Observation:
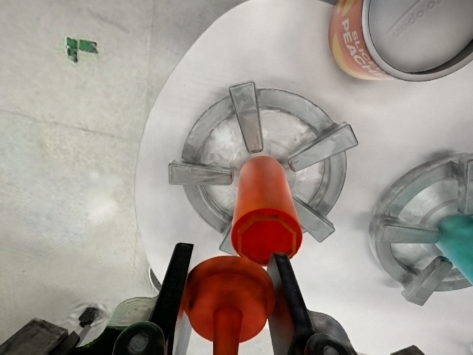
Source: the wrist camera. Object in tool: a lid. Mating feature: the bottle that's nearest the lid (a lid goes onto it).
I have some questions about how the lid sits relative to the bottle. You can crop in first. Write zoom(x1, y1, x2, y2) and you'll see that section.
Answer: zoom(90, 105, 340, 355)
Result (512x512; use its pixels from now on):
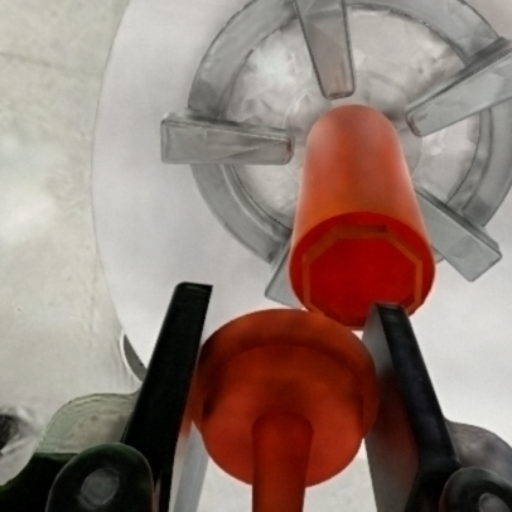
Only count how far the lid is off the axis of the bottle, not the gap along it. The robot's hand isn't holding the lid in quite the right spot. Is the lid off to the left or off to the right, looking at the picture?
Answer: It's off to the left.
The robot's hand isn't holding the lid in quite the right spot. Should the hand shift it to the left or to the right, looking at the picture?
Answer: It should shift it to the right.
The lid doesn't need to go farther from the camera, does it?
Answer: No, it doesn't.
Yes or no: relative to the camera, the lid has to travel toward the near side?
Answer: Yes
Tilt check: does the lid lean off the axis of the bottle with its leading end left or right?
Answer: Left
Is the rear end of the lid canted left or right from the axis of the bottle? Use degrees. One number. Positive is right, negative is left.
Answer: 4
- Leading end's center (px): (284, 380)
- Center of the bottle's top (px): (362, 284)
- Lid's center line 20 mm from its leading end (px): (283, 481)
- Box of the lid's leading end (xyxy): [192, 305, 375, 447]
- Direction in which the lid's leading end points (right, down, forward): [-0.02, -0.35, 0.93]
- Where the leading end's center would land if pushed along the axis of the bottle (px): (292, 296)
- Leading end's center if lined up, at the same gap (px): (370, 367)
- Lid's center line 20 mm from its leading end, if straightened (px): (273, 482)
